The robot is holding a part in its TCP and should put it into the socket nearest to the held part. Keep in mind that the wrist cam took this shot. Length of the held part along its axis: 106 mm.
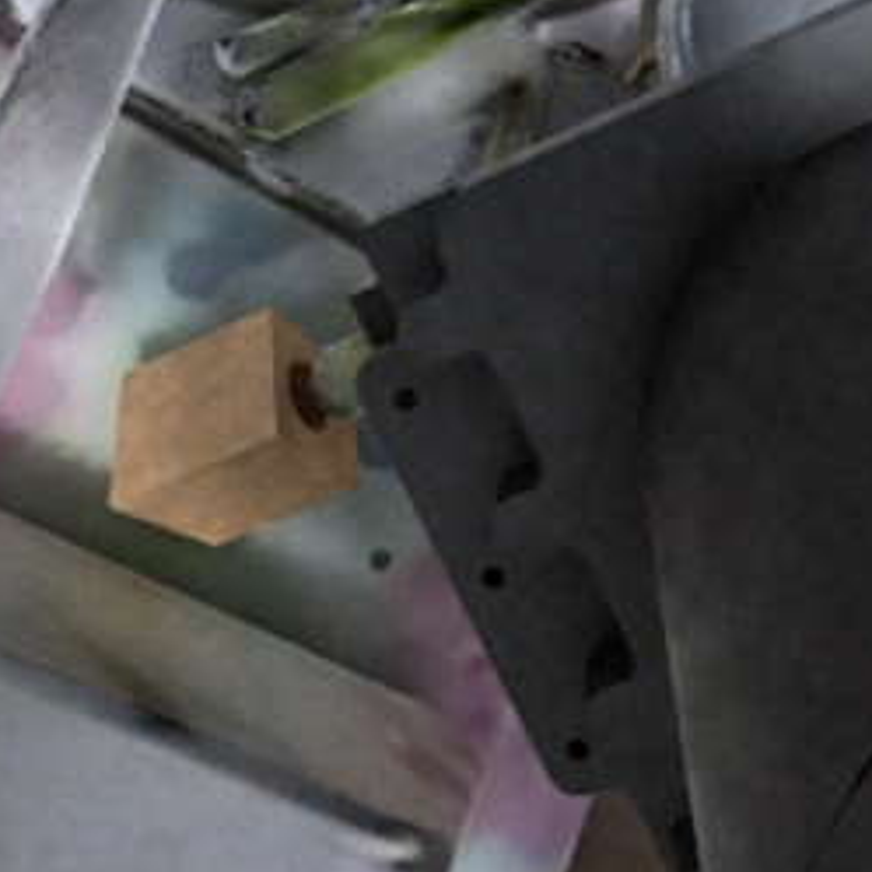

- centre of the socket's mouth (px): (308, 394)
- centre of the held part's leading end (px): (316, 391)
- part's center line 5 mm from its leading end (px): (336, 383)
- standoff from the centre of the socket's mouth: 1.3 mm
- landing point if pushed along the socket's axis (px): (311, 394)
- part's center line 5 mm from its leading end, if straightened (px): (336, 383)
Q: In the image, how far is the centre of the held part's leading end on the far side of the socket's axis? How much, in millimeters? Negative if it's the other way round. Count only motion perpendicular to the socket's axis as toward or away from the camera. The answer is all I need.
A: 1.6
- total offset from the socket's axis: 1.6 mm
